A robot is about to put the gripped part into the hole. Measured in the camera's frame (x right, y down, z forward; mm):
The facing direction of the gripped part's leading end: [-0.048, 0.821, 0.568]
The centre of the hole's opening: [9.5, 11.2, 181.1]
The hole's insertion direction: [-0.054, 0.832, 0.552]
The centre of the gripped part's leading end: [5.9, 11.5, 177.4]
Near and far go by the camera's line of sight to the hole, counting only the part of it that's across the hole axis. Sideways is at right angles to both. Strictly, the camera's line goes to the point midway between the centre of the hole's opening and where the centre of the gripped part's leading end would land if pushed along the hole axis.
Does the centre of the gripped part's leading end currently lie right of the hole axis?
No
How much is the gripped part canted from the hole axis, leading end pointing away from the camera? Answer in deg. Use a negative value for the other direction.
1
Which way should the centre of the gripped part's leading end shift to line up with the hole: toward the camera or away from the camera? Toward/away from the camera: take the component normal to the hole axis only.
Away
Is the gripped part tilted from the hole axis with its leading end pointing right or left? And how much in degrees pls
0°
